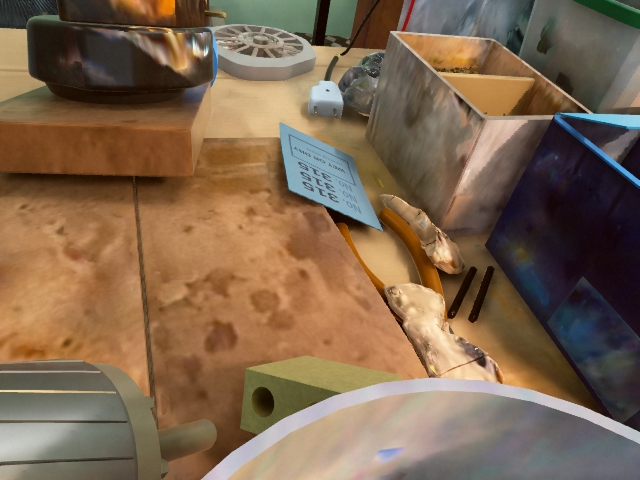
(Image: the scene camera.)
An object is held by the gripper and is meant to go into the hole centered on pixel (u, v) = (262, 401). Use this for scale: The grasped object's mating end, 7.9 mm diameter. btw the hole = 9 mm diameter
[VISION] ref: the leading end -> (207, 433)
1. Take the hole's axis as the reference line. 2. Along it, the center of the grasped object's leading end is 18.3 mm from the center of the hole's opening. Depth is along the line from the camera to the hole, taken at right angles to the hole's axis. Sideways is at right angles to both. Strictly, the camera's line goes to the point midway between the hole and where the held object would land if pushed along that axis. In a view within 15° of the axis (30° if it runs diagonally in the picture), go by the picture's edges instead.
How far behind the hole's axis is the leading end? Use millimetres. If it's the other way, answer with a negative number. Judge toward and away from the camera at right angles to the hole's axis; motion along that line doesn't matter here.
6

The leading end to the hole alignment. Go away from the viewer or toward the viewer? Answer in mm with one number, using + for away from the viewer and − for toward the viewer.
-6

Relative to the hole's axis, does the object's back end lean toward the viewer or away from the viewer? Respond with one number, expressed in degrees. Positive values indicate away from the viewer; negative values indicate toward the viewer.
-3.1

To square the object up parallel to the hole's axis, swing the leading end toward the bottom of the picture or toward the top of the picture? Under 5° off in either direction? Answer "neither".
neither

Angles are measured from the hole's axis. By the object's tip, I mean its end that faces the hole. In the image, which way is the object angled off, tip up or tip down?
Tip down

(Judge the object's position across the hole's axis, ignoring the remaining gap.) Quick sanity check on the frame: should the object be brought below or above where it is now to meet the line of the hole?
Above
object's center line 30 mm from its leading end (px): (110, 460)
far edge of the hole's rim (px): (251, 405)
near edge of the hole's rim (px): (273, 398)
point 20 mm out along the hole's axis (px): (215, 416)
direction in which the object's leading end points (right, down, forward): [0.51, 0.17, 0.85]
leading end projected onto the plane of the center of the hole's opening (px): (251, 418)
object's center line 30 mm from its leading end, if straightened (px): (106, 468)
